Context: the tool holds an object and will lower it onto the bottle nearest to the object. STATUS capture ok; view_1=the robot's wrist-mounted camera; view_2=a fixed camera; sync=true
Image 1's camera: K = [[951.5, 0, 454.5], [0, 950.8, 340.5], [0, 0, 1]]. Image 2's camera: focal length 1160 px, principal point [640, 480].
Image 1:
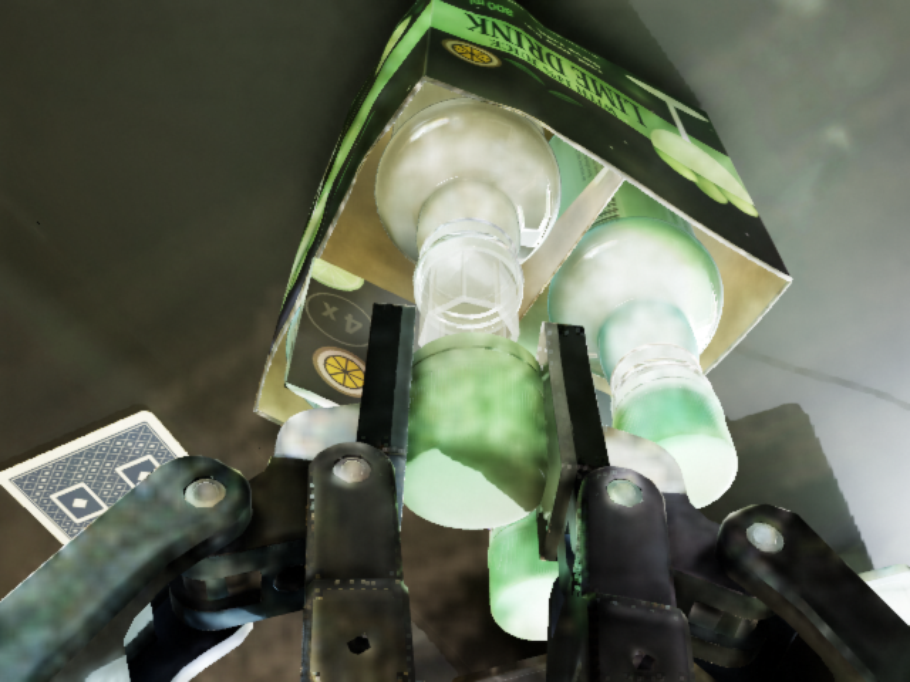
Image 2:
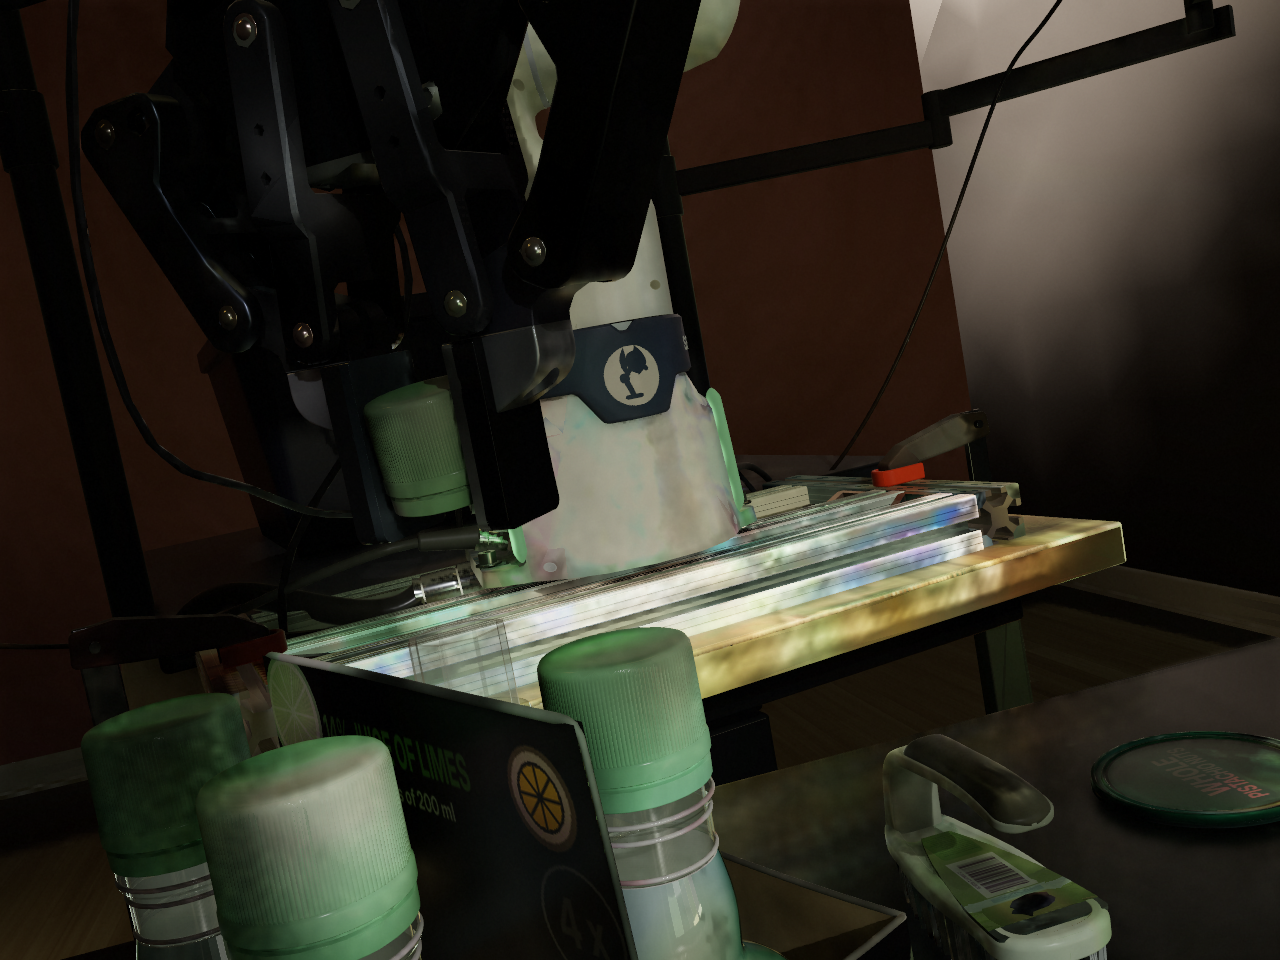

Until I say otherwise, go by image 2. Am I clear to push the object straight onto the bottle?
Not yet. Swing the object's back end 6 degrees right and 9 degrees to the far side, pivoting on its leading end. Move the object 5.0 mm left and 7.6 mm to the near side. Then slide it straight on.
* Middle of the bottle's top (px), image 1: [468, 338]
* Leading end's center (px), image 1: [472, 381]
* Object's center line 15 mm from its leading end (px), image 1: [472, 449]
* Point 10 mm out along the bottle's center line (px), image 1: [468, 367]
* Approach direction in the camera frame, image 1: [0.01, -0.57, 0.82]
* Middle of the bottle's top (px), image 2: [456, 632]
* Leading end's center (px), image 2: [454, 494]
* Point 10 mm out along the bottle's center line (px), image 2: [446, 584]
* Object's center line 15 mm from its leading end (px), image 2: [433, 425]
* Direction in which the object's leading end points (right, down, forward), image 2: [0.24, 0.93, 0.27]
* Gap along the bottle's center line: 26.8 mm
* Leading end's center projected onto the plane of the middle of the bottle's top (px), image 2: [479, 619]
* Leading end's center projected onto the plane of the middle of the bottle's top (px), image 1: [471, 300]
